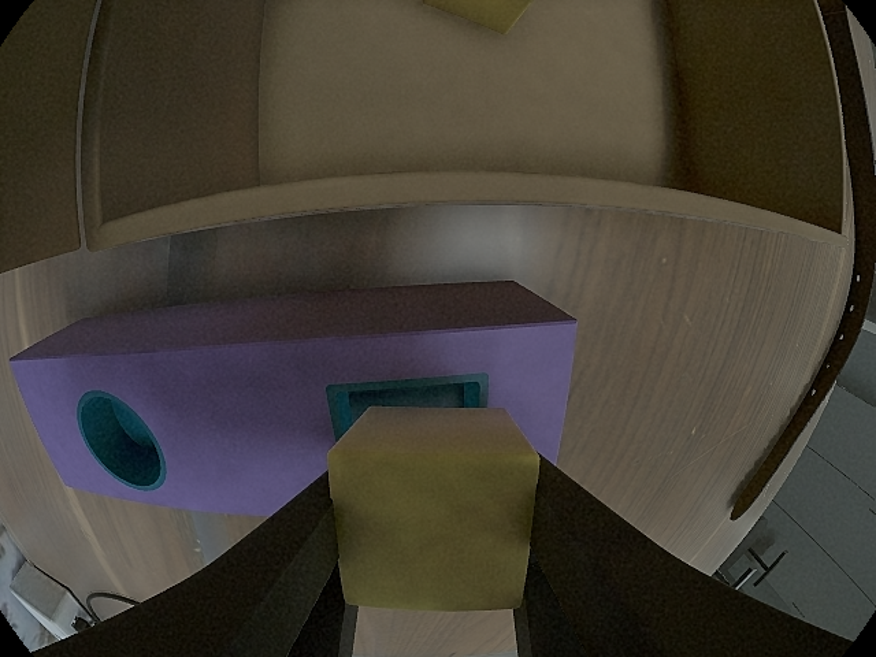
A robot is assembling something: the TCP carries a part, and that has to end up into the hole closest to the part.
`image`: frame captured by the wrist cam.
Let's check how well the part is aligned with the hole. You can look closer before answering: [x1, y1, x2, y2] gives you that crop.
[230, 317, 570, 657]
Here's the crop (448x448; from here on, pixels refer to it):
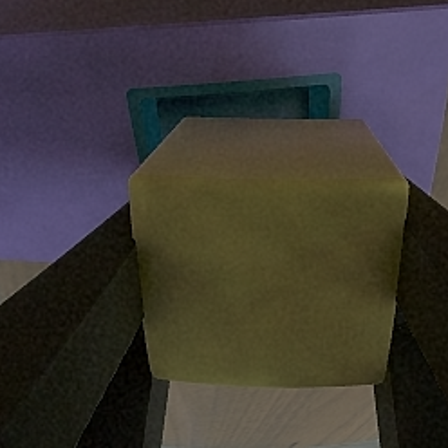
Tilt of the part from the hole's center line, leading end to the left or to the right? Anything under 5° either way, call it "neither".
Right
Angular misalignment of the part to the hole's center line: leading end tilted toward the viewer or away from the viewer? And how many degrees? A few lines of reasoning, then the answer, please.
If it were straight, the part would be seen about 42° from end-on
It's seen about 23° from end-on
Its tail end leans 42 - 23 = 19° toward the viewer, so its leading end points away from the viewer
Answer: Away, 19°
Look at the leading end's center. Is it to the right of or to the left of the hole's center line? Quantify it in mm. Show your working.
Leading end at [272, 201], hole at [240, 169]
Gap along the axis ≈ 8.3 mm
Pushed straight in, it lands at [265, 168]
Its miss has a component of 24.9 px to the right
Scale that way ≈ 6.28 px/mm
Offset = 24.9 / 6.28 = 4.0 mm
Answer: Right, 4.0 mm
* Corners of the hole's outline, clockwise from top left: [138, 98], [330, 83], [324, 221], [165, 236]
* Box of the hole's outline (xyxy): [138, 83, 330, 236]
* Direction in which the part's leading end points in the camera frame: [0.02, -0.01, 1.00]
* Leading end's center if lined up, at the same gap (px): [245, 203]
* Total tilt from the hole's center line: 20°
